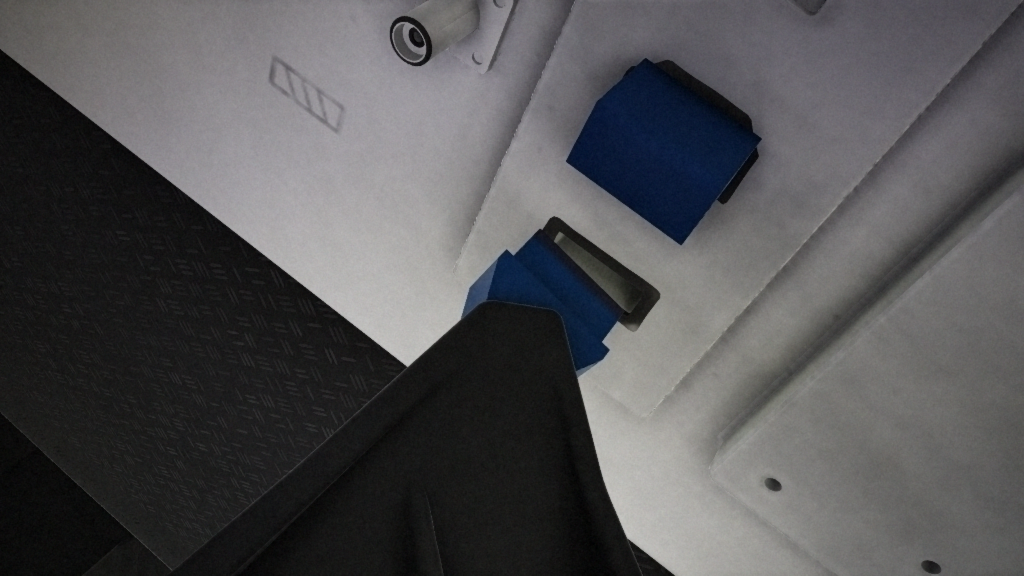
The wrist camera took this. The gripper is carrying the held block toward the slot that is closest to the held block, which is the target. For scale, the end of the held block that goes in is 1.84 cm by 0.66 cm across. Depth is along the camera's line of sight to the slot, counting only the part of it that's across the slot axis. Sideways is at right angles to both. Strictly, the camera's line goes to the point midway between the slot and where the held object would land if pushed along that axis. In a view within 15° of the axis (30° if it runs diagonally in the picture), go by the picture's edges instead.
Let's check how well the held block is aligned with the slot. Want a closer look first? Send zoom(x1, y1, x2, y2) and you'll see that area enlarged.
zoom(420, 10, 820, 410)
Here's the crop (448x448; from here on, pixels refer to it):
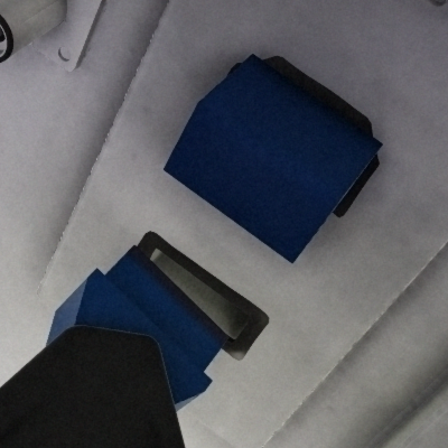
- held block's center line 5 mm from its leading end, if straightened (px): [152, 321]
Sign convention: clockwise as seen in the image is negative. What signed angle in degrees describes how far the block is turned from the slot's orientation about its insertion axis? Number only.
-12
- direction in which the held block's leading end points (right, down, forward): [0.51, -0.55, 0.67]
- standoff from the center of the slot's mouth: 19.6 mm
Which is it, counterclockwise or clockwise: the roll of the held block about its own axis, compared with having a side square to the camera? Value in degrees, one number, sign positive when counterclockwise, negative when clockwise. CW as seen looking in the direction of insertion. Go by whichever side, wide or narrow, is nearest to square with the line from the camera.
-5
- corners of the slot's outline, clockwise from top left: [155, 246], [252, 317], [232, 344], [139, 274]
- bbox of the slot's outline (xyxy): [139, 246, 252, 344]
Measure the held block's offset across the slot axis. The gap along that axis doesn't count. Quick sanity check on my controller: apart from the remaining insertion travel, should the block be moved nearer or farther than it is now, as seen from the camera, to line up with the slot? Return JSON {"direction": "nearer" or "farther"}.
{"direction": "farther"}
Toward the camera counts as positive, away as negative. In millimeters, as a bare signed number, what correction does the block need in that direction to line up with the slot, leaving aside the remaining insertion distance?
-15.5
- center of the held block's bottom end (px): [169, 301]
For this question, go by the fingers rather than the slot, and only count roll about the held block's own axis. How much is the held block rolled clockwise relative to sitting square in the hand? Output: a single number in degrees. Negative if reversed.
6
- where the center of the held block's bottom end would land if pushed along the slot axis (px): [230, 232]
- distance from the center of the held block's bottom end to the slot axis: 15.6 mm
